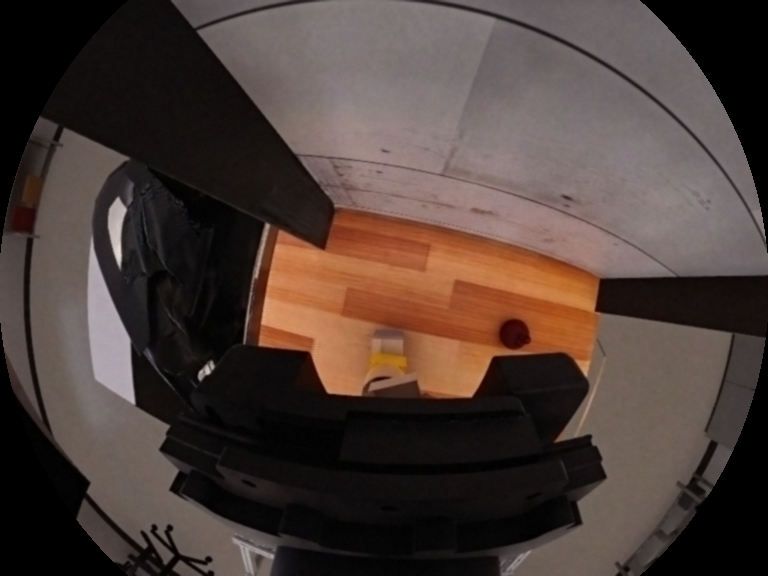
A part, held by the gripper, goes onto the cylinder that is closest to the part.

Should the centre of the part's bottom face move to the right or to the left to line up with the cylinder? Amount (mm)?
9.4 mm left
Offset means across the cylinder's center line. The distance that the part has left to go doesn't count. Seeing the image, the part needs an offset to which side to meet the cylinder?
The left
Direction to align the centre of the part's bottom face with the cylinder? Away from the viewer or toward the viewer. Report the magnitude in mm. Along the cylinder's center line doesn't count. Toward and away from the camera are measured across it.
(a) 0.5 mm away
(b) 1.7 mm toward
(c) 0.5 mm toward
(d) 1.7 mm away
d
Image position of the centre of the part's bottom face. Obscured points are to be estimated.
[398, 397]
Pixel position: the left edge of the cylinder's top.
[360, 395]
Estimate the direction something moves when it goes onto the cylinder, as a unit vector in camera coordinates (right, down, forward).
[0.05, -0.01, 1.00]
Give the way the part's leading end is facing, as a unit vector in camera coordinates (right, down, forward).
[0.06, -0.01, 1.00]
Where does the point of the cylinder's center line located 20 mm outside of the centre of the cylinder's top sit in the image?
[382, 410]
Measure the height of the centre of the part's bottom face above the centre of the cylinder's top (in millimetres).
3.2
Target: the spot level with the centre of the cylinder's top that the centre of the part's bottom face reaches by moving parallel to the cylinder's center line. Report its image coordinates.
[398, 395]
